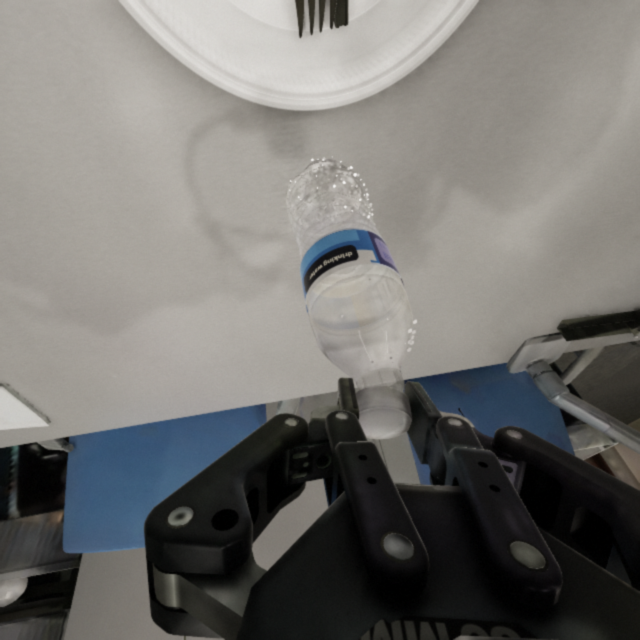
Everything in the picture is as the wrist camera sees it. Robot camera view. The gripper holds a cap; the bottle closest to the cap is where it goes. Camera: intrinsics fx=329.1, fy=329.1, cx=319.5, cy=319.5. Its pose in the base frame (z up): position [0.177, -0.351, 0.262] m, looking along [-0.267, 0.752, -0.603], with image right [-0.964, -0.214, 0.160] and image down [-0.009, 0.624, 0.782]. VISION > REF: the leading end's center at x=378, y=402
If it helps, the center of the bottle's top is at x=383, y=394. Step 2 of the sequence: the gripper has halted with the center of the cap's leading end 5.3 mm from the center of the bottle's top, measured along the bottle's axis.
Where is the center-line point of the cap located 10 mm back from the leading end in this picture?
x=380, y=421
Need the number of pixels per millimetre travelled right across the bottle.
2.0
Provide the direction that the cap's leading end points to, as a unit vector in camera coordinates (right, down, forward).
[0.04, -0.68, 0.73]
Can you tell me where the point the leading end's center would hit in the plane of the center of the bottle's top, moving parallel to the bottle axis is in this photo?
x=375, y=392
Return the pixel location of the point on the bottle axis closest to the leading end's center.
x=386, y=404
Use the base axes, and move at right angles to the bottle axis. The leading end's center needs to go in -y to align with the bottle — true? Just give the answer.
No
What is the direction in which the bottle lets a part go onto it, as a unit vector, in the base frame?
[0.00, 0.00, -1.00]
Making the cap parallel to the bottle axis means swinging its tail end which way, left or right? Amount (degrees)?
Right, 8°
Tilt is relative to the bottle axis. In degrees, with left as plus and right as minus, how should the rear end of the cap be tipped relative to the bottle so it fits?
-8°
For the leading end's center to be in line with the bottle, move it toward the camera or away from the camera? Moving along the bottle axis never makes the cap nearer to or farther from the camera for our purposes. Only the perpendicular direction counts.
Away
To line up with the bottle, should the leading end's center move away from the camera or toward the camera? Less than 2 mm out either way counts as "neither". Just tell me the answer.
Away
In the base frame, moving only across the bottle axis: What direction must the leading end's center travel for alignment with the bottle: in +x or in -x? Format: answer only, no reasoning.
-x
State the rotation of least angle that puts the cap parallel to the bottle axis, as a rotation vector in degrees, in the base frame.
[-7, -13, 0]
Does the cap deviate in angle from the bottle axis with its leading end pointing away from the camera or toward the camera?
Away
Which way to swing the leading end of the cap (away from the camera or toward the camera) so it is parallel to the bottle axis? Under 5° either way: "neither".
Toward
